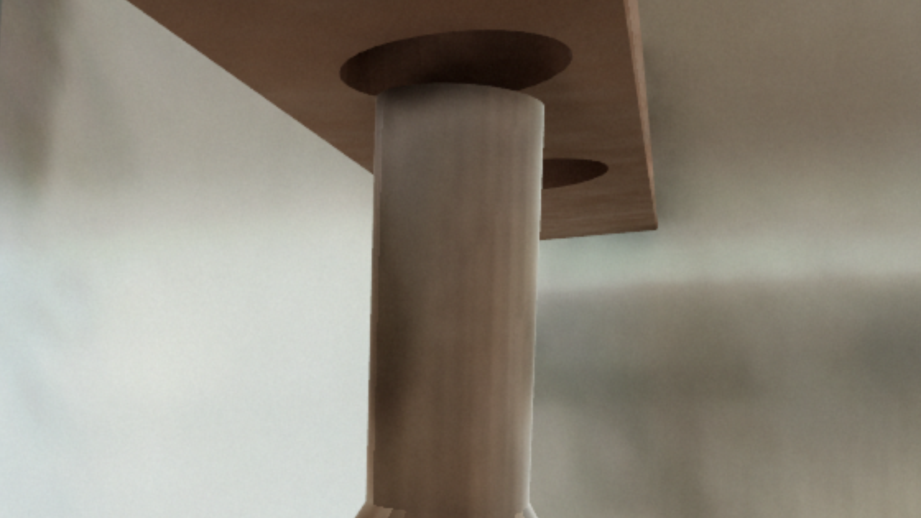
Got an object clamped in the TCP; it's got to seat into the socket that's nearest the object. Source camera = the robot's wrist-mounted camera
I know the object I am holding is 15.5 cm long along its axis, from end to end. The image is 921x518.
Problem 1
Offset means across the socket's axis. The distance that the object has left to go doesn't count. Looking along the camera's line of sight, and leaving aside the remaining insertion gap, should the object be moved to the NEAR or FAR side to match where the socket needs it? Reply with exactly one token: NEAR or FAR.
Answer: NEAR
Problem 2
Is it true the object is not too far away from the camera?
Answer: No
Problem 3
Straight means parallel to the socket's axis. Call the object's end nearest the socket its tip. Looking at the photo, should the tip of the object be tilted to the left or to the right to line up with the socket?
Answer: To the left.
